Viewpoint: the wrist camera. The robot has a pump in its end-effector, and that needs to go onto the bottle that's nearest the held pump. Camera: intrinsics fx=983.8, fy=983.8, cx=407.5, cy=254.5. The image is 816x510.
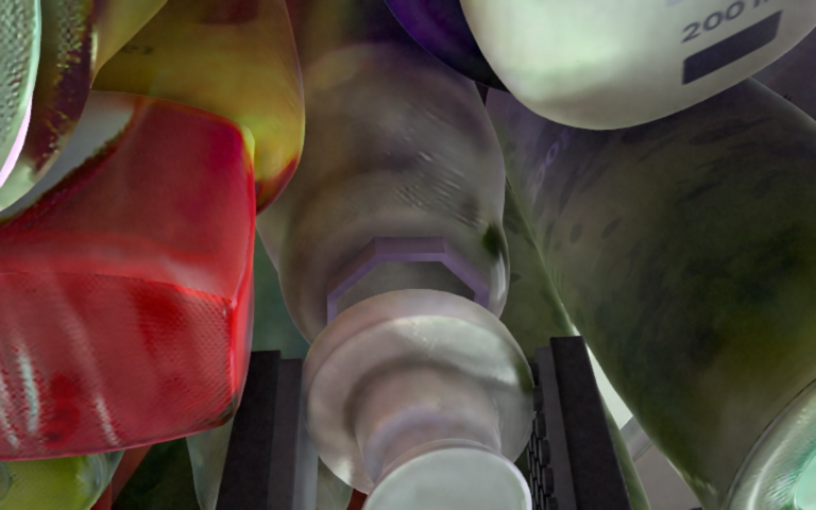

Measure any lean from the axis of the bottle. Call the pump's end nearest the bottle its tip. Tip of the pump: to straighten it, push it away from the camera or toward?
Toward
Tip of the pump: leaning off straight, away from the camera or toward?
Away
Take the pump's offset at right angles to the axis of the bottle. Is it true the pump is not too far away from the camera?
Yes
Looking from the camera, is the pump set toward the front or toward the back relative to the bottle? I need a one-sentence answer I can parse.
It is set toward the front.
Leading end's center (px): [412, 383]
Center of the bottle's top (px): [408, 322]
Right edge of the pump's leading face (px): [524, 367]
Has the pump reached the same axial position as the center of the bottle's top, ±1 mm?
No
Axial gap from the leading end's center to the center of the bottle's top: 17.0 mm
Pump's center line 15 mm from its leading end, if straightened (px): [423, 457]
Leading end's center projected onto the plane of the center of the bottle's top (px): [403, 314]
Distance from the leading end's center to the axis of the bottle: 1.7 mm
